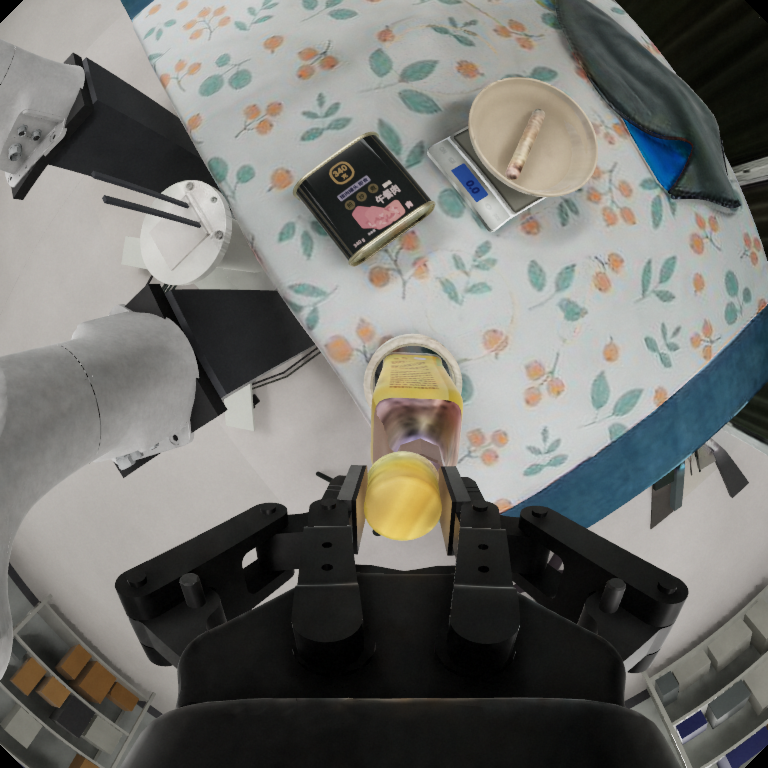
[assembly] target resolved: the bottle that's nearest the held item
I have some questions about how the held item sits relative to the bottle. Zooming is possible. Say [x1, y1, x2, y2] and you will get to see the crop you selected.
[310, 410, 470, 570]
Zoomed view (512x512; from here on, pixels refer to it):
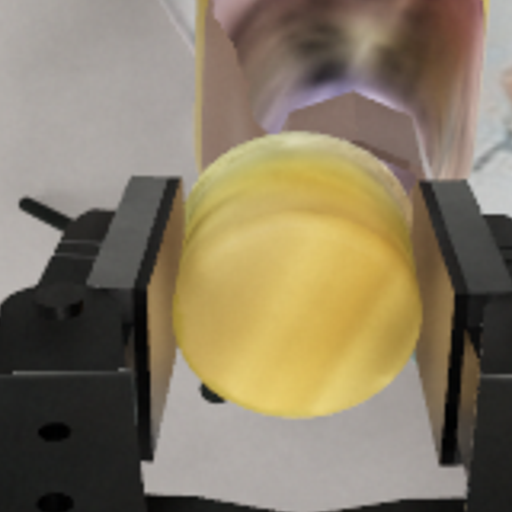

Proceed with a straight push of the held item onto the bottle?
No. Move the held item 8 mm right and 2 mm farther from the camera. Then guide it straight on.
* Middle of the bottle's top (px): [351, 224]
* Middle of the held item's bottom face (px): [297, 237]
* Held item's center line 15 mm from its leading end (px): [297, 296]
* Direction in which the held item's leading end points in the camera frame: [0.04, -0.25, 0.97]
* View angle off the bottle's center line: 29°
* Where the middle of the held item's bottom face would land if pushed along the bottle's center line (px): [297, 213]
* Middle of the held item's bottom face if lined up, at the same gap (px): [353, 248]
